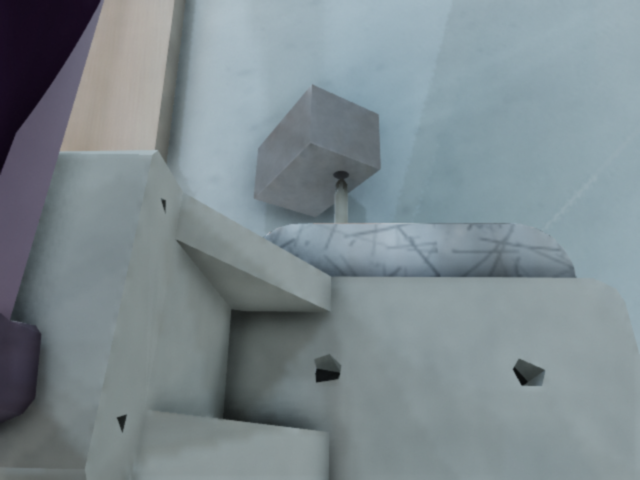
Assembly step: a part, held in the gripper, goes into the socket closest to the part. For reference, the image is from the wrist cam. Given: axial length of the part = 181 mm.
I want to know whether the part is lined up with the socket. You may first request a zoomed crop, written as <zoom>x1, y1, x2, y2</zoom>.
<zoom>300, 140, 400, 240</zoom>
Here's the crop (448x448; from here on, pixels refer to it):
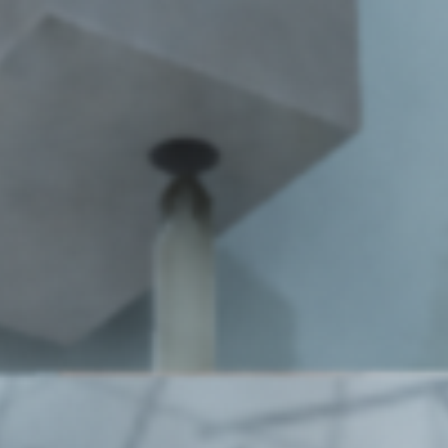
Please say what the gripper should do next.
It's lined up and straight, so push it straight in.
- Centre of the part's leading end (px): (185, 175)
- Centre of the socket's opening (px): (184, 157)
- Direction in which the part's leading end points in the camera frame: [0.03, -0.90, 0.44]
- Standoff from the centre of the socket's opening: 2.1 mm
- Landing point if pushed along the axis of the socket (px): (185, 155)
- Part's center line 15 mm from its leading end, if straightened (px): (185, 323)
